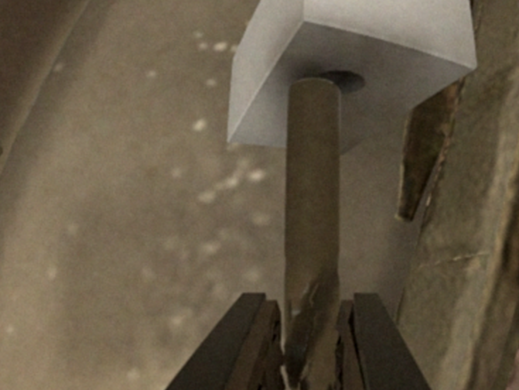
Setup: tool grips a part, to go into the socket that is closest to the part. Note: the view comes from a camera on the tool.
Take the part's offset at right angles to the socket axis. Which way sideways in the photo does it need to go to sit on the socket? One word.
right
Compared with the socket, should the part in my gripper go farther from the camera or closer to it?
It should go farther from the camera.
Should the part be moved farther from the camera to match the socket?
Yes
